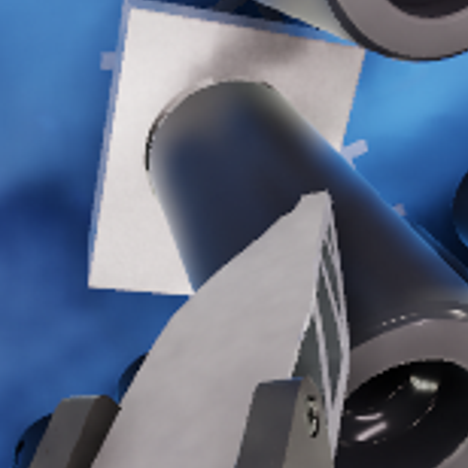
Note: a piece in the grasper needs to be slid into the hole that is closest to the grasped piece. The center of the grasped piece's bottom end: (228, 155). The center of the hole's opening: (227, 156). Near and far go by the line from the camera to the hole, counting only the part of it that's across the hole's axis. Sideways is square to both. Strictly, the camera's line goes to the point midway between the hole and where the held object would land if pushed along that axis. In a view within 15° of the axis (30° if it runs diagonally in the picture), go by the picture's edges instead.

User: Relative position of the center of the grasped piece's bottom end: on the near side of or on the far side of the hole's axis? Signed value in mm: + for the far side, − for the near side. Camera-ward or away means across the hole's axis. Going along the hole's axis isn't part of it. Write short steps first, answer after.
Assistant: Leading end at (228, 155), hole at (227, 156)
Gap along the axis ≈ 7.6 mm
Pushed straight in, it lands at (223, 148)
Its miss has a component of 9.2 px to the near side
Scale that way ≈ 2.79 px/mm
Offset = 9.2 / 2.79 = 3.3 mm
So: -3.3
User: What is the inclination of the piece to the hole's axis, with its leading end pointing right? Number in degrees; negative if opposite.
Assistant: -1
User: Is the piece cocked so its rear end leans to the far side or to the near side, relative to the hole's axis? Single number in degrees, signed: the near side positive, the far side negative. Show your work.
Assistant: If it were straight, the piece would be seen about 22° from end-on
It's seen about 31° from end-on
Its rear end leans 31 - 22 = 9° to the far side, so its leading end points to the near side
So: -9
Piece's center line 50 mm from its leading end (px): (281, 240)
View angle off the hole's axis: 22 deg
